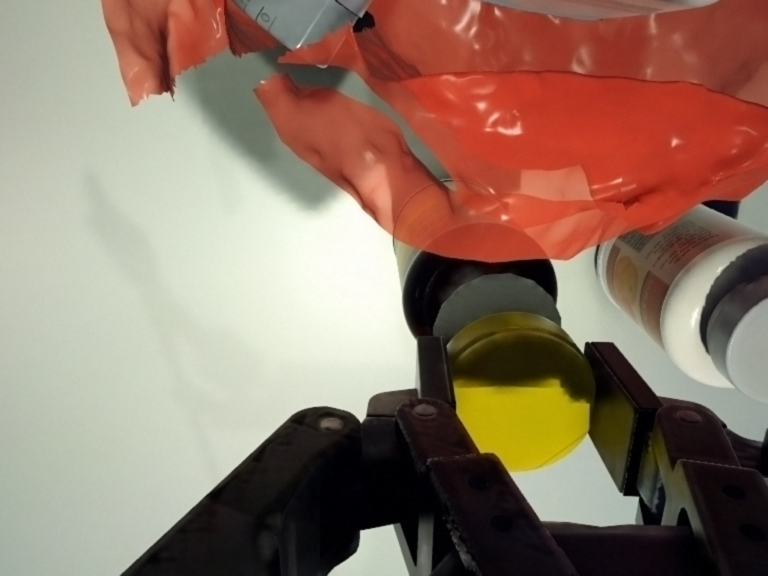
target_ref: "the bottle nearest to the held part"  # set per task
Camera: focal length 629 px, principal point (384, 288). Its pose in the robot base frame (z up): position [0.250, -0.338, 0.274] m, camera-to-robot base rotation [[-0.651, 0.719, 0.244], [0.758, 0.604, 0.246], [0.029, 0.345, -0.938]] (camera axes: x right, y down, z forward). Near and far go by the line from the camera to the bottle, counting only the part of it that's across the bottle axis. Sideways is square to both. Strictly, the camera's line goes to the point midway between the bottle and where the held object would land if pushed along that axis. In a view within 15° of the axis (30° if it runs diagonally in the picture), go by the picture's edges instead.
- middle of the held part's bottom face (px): (509, 379)
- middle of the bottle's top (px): (497, 334)
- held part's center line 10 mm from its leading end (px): (515, 398)
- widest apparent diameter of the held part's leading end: 148 px
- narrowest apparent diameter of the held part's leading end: 128 px
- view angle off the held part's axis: 30.4°
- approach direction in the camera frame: [-0.03, -0.34, 0.94]
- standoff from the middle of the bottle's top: 8.1 mm
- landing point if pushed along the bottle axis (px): (502, 365)

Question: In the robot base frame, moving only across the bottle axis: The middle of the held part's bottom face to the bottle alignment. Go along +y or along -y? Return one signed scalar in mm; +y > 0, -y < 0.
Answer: -7.8

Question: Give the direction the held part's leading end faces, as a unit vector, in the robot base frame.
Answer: [-0.04, 0.03, -1.00]

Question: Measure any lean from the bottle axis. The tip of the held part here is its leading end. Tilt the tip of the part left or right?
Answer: Left

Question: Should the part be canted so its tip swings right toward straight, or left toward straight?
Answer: Left

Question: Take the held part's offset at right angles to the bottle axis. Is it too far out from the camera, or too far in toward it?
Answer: Too far out from the camera, 9.5 mm.

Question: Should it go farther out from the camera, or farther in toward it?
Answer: Farther in toward the camera, 9.5 mm.

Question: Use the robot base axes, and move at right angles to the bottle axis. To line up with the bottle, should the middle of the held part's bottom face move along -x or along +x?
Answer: -x

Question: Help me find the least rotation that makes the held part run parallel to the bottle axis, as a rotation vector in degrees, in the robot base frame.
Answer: [-2, -2, 0]
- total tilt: 2.7°
